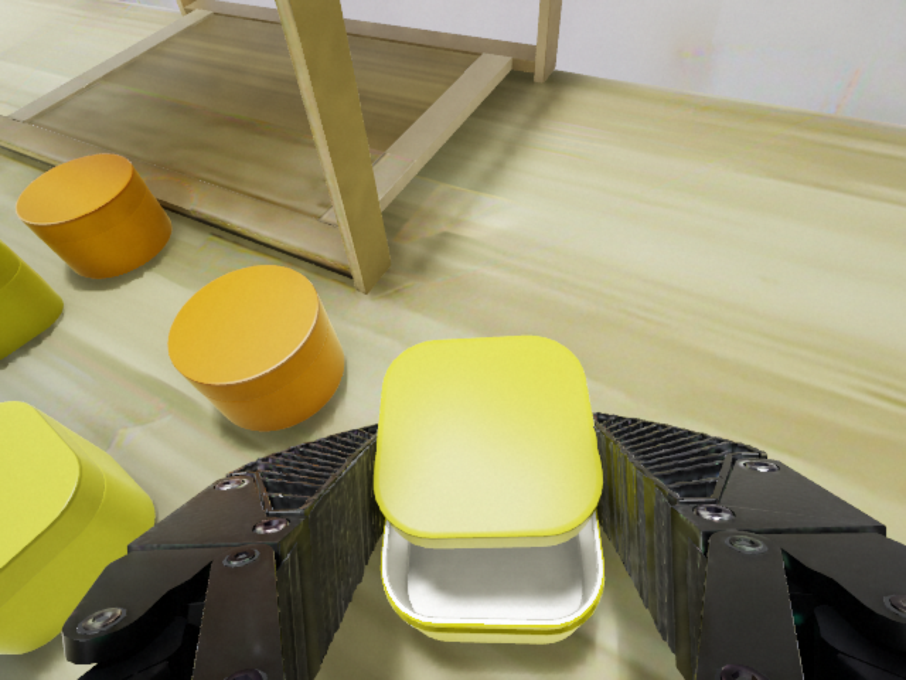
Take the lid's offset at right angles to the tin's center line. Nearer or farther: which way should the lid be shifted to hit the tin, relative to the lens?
Nearer
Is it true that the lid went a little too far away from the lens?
Yes
